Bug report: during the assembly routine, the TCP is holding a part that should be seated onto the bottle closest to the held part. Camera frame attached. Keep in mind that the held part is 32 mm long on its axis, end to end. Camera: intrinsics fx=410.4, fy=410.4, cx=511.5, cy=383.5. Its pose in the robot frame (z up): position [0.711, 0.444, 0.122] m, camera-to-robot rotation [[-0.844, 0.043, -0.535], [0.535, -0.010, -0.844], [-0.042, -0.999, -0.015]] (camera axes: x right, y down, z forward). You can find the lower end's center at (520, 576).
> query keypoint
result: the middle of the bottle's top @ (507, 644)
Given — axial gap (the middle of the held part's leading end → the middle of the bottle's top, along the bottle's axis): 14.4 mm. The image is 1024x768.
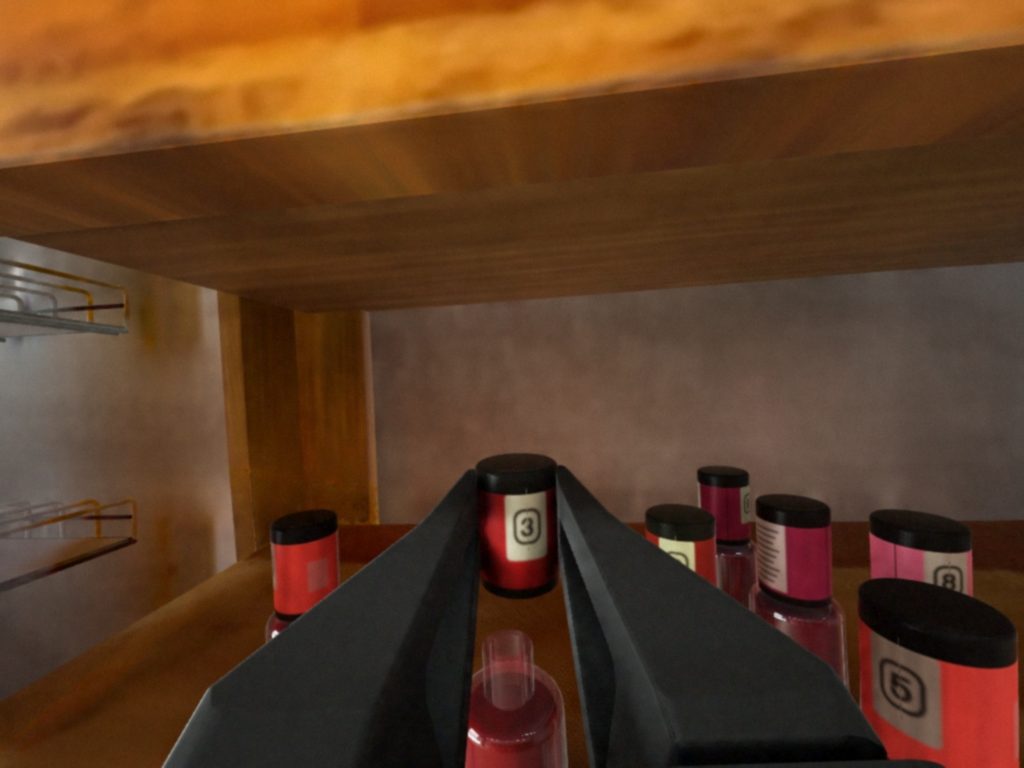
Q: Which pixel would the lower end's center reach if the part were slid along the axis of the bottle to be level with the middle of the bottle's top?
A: (522, 628)
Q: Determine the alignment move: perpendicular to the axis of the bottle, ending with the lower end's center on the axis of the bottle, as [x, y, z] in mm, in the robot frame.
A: [7.0, 3.5, 0.0]
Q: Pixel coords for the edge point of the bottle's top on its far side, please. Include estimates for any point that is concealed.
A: (507, 629)
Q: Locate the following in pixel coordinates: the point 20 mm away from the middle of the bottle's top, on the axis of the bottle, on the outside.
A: (504, 567)
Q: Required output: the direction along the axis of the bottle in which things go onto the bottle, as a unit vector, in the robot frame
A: [0.00, 0.00, -1.00]
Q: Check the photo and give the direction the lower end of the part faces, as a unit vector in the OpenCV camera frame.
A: [0.03, 1.00, 0.06]
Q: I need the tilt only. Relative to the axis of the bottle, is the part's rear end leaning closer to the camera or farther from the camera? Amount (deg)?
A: Closer, 3 deg
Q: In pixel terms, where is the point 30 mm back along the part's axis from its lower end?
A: (516, 468)
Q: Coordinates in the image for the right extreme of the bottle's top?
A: (532, 643)
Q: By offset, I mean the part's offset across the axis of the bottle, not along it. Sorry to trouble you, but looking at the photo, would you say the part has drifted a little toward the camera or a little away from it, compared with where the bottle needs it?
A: away
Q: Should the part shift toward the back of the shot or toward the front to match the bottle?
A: Toward the front
